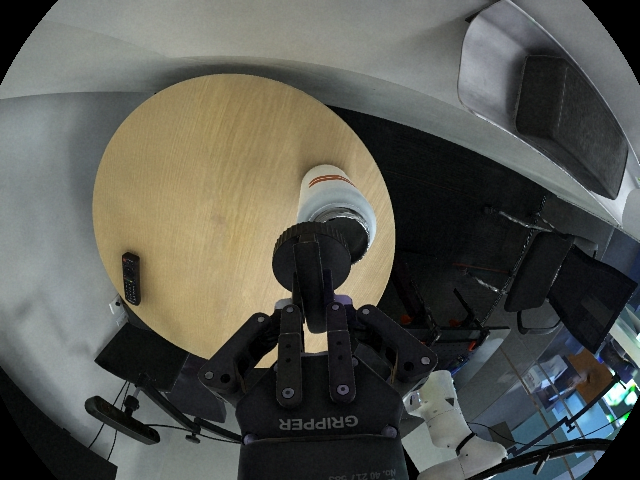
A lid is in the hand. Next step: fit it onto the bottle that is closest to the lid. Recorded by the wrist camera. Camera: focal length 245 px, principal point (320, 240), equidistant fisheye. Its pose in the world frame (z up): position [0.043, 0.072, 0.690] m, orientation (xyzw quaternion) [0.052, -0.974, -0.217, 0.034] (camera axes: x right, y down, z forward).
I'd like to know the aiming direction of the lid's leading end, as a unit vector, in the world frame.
[0.02, -0.10, -0.99]

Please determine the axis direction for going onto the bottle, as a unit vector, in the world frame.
[0.00, 0.00, -1.00]

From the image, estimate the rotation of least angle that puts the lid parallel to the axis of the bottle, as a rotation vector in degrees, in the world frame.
[6, 1, 0]

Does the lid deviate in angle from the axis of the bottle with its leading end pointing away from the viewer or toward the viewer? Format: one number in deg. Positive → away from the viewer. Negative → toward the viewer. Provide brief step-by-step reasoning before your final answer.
If it were straight, the lid would be seen about 29° from end-on
It's seen about 34° from end-on
Its back end leans 34 - 29 = 5° away from the viewer, so its leading end points toward the viewer
Answer: -5
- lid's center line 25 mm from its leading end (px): (311, 271)
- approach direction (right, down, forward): [-0.04, -0.43, 0.90]
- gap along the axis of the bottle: 15.0 mm
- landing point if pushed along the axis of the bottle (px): (311, 247)
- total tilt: 6°
